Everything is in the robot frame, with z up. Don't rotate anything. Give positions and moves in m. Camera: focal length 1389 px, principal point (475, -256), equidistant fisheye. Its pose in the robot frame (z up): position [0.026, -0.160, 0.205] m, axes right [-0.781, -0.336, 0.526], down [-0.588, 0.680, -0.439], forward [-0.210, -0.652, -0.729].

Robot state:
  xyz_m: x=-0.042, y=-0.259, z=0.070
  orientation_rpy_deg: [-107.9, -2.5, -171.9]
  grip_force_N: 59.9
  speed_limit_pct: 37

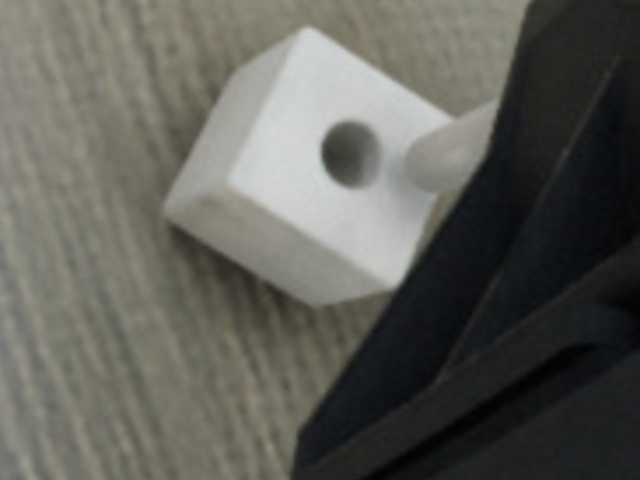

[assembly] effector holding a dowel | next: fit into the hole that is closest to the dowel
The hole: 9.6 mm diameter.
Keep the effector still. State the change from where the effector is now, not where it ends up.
x=0.000, y=0.000, z=0.000

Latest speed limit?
37%

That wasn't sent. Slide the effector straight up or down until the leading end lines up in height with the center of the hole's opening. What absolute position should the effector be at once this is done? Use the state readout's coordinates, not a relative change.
x=-0.042, y=-0.259, z=0.067
